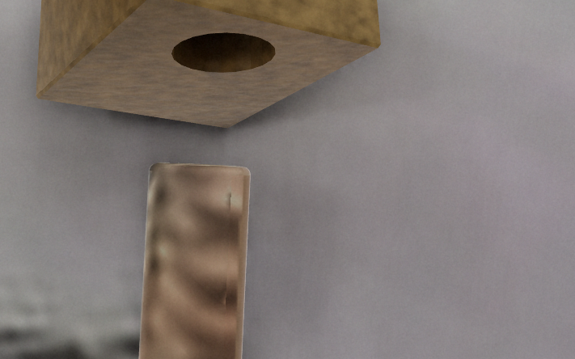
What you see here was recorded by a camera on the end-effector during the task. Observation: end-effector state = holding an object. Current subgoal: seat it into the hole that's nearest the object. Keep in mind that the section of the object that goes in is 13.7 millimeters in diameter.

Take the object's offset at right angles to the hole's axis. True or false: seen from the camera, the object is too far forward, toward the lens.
True
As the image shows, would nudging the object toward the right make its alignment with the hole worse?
No
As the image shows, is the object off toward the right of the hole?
No
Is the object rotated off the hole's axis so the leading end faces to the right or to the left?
right
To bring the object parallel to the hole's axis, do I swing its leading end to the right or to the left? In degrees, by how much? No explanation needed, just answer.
3.8° left
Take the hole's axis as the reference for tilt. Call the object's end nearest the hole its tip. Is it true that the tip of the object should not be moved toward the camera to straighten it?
Yes
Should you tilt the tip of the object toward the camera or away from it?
away
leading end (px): (200, 164)
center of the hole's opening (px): (223, 53)
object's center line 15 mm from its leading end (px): (194, 276)
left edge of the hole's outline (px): (171, 54)
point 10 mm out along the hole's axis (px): (224, 118)
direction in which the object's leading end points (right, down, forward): [0.05, -1.00, 0.06]
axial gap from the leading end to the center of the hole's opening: 17.5 mm
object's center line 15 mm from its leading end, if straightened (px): (201, 276)
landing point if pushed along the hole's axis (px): (199, 46)
